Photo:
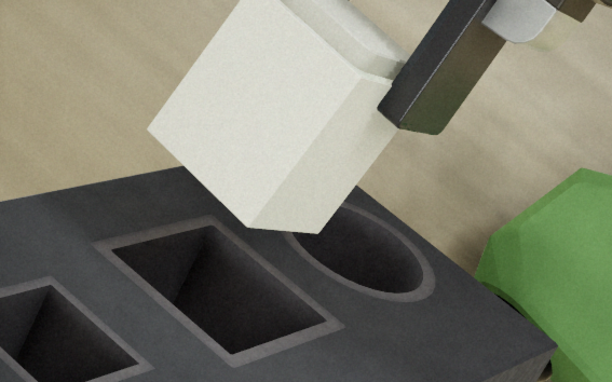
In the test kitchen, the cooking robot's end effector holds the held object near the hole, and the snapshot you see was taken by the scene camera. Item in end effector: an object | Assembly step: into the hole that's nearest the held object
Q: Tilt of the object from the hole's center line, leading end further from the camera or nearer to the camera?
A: Nearer

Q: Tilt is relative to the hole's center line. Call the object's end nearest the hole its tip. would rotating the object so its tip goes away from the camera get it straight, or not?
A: yes

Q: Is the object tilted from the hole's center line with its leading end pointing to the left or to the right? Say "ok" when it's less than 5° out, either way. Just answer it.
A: Left

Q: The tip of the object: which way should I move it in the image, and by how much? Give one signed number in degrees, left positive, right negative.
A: -10°

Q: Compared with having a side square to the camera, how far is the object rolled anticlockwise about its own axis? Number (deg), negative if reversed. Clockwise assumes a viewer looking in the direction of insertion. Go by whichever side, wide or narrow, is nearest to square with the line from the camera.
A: -26

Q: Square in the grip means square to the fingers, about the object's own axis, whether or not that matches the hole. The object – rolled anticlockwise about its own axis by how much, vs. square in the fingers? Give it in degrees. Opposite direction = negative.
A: 0

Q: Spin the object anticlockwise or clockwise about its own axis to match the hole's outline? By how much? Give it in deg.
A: 1° anticlockwise

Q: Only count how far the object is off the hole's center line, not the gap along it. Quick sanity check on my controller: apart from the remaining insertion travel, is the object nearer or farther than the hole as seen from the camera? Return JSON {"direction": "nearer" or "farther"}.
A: {"direction": "nearer"}

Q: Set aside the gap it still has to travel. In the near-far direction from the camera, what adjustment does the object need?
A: Move it farther from the camera.
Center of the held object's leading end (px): (234, 183)
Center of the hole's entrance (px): (221, 286)
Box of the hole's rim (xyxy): [110, 224, 327, 355]
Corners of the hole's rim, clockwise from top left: (110, 249), (212, 224), (327, 320), (231, 355)
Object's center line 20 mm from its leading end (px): (289, 108)
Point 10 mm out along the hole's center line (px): (240, 249)
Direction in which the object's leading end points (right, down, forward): [-0.59, 0.77, 0.25]
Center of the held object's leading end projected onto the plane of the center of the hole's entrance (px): (187, 275)
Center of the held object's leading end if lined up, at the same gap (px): (268, 194)
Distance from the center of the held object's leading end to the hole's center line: 8.1 mm
